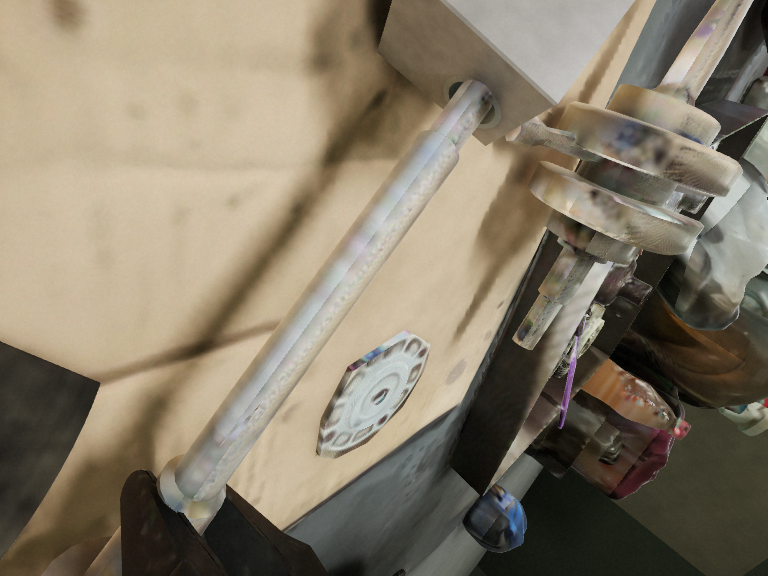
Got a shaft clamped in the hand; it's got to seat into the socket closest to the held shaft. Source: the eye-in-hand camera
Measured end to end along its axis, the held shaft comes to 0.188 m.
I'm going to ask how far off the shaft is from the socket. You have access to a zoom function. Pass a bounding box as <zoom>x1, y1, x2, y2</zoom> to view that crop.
<zoom>250, 0, 600, 350</zoom>
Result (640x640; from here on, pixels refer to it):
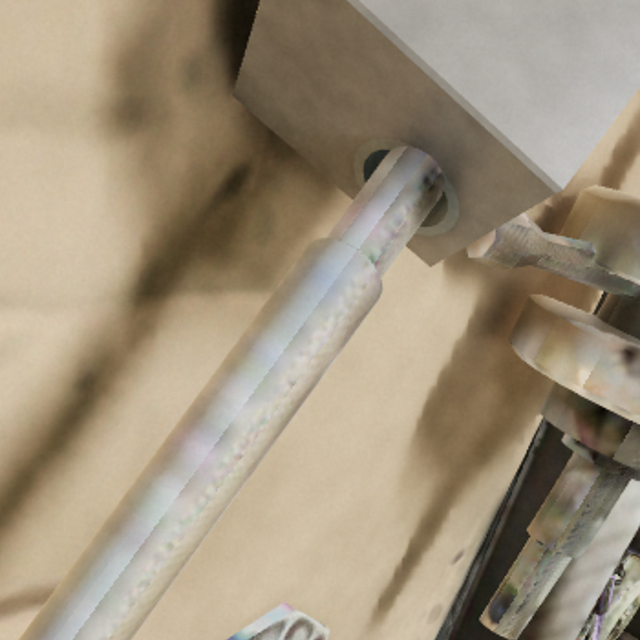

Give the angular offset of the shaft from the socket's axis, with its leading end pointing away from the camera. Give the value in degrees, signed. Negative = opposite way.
1

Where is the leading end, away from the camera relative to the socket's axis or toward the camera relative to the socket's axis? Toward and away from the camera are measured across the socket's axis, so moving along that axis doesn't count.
toward

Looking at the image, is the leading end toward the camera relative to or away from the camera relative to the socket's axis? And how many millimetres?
toward, 7.0 mm

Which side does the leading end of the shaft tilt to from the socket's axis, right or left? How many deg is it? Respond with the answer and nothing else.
left, 1°
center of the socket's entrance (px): (404, 190)
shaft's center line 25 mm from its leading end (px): (305, 325)
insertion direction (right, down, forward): [0.60, -0.80, 0.00]

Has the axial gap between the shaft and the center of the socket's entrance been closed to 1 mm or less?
yes
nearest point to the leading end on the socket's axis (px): (401, 194)
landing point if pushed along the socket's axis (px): (417, 170)
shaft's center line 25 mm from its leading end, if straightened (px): (302, 324)
